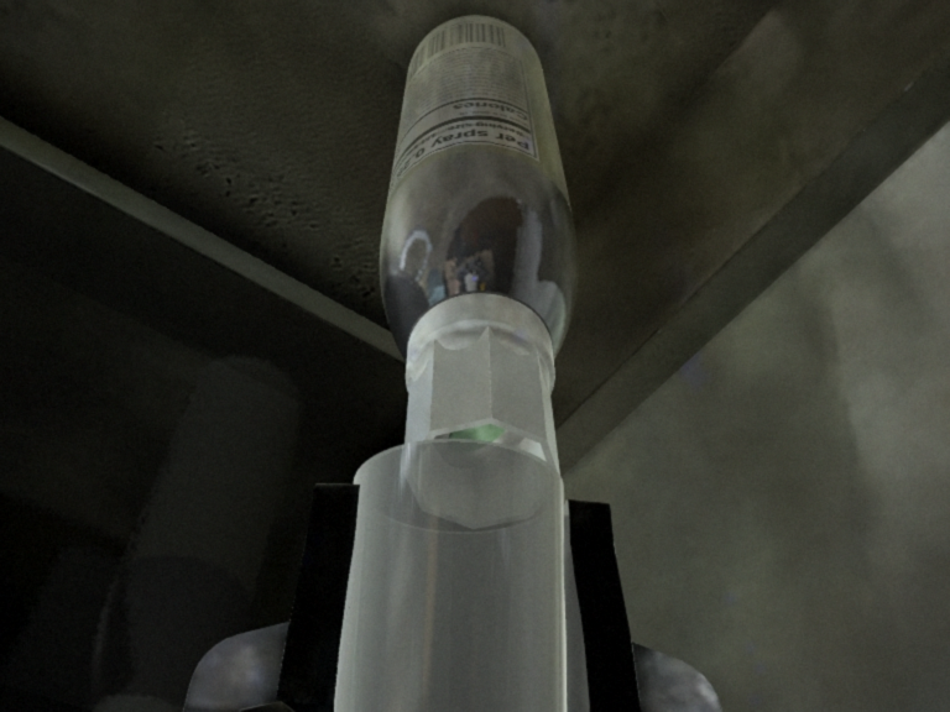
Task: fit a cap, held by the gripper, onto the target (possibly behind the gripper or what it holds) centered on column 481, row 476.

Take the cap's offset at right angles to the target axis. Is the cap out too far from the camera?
No
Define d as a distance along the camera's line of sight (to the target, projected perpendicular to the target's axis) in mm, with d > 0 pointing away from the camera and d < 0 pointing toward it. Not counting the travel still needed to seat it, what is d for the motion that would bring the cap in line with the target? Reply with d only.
10
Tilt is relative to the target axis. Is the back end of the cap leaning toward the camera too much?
No
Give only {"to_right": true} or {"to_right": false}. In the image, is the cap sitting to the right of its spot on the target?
{"to_right": false}
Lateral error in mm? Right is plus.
-4 mm
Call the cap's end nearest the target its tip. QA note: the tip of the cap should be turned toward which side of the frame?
Left
